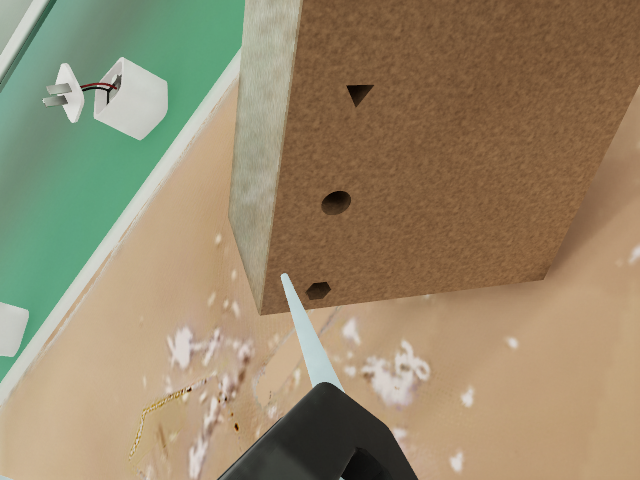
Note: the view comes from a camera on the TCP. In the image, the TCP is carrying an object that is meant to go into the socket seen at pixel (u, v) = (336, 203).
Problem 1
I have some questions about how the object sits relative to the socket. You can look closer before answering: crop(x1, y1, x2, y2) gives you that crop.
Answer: crop(100, 180, 370, 450)
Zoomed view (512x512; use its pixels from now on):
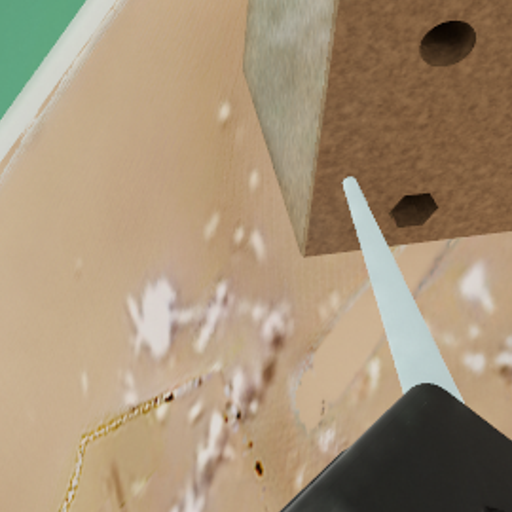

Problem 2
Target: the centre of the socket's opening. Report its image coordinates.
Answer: (447, 44)

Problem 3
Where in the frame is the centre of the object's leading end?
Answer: (349, 181)

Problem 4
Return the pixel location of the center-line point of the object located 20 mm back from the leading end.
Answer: (404, 327)

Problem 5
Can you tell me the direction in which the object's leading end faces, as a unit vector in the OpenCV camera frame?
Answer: [-0.30, -0.65, 0.70]

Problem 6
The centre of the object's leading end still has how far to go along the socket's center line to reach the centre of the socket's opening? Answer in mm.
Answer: 14 mm

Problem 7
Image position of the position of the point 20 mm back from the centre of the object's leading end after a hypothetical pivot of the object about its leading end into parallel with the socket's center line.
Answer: (403, 330)

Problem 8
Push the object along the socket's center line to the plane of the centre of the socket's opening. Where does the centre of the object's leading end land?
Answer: (316, 92)

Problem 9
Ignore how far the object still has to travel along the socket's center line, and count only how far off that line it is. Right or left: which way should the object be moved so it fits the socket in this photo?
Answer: right

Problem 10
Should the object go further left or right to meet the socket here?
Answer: right
